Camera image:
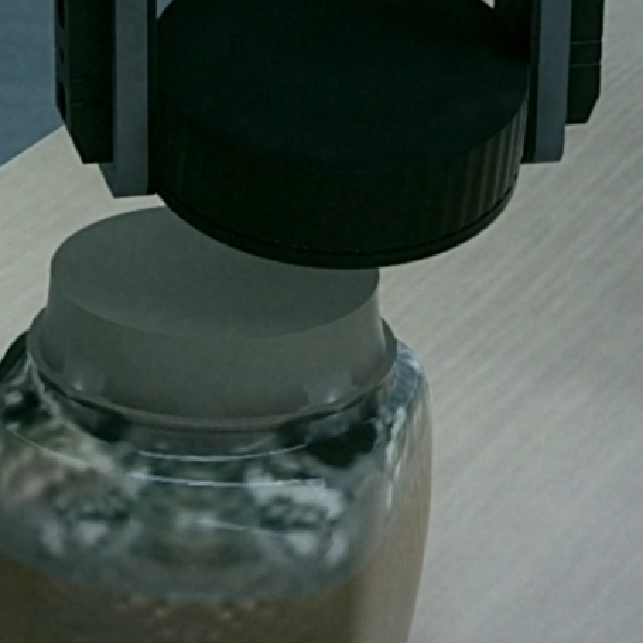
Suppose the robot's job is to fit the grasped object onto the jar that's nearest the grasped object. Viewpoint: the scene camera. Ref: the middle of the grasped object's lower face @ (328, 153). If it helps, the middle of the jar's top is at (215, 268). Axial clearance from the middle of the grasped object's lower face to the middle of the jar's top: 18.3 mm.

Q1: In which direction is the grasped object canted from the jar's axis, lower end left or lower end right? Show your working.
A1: Lower end at (328, 153)
10 mm back along its center line: (333, 104)
If it were straight, that would be at (331, 97)
The difference has a component of 2.0 px right
At about 6.06 px/mm, that's 2.0 / 6.06 = 0.3 mm
Its top leans asin(0.3 / 10) = 2° that way, so its lower end points left
Final answer: Left
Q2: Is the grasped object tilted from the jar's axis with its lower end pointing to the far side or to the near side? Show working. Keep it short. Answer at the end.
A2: If it were straight, the grasped object would be seen about 68° from end-on
It's seen about 54° from end-on
Its top leans 68 - 54 = 14° to the near side, so its lower end points to the far side
Final answer: Far side
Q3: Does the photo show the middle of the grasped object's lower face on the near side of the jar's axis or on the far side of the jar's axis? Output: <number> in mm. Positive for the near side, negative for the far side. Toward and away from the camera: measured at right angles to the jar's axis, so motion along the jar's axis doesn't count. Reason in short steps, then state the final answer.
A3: Lower end at (328, 153), jar at (215, 268)
Gap along the axis ≈ 18.3 mm
Pushed straight on, it lands at (324, 254)
Its miss has a component of 18.8 px to the far side
Scale that way ≈ 2.43 px/mm
Offset = 18.8 / 2.43 = 7.7 mm
Final answer: -7.7
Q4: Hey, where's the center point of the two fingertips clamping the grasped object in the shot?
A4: (327, 152)
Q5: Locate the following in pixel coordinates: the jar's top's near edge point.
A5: (210, 339)
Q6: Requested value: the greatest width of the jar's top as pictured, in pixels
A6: 329 px
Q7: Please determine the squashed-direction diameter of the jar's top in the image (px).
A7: 135 px
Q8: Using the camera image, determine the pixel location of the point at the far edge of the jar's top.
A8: (219, 203)
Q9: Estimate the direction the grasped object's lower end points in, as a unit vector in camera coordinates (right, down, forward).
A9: [-0.05, 0.80, 0.60]
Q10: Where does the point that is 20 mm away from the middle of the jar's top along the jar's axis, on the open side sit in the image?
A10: (218, 157)
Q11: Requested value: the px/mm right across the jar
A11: 6.0
